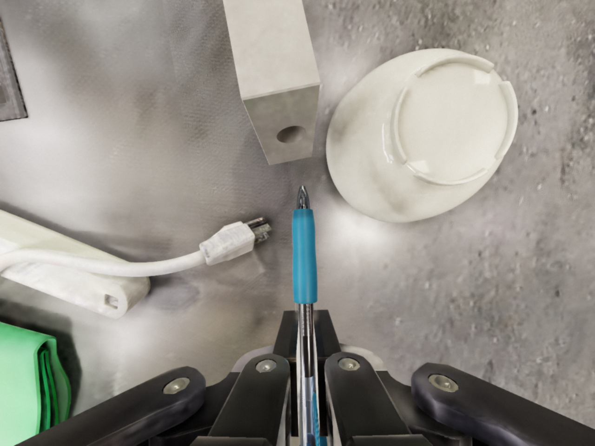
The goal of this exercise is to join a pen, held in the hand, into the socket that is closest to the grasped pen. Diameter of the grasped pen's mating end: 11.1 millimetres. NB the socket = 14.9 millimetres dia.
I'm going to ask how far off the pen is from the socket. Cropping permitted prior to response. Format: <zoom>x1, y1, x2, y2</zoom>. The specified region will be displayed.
<zoom>200, 50, 410, 260</zoom>
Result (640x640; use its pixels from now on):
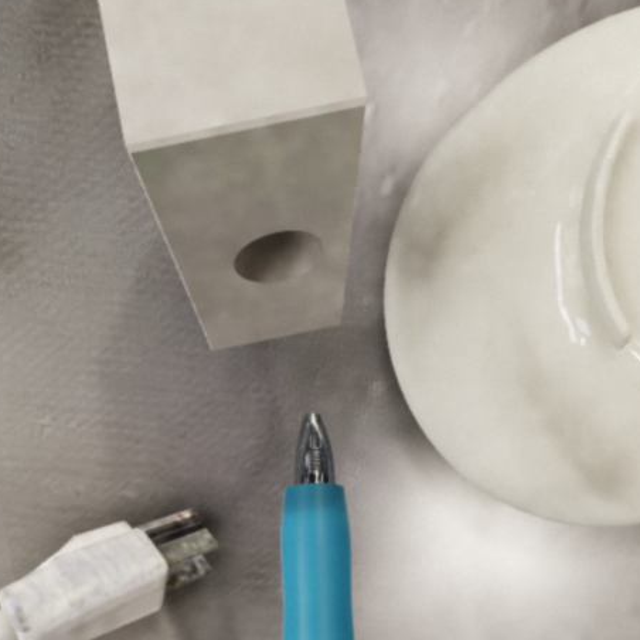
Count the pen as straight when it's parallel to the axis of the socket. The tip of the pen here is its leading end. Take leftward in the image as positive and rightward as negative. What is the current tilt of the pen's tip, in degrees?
-9.5°
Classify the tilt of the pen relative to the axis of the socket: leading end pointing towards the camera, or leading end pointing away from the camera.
Away
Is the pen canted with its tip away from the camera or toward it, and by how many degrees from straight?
Tip away from the camera, 4.2°
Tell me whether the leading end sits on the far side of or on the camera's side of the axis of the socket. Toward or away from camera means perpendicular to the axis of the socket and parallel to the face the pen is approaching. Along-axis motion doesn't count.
Far side
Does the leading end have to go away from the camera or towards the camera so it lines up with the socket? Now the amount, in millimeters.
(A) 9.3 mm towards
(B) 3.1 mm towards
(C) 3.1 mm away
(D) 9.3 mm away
B
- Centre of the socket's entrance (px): (279, 258)
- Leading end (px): (312, 415)
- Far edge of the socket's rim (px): (284, 280)
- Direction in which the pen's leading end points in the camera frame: [-0.03, -0.99, 0.16]
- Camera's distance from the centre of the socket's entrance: 10.9 cm
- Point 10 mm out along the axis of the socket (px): (291, 316)
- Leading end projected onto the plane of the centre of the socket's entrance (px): (281, 267)
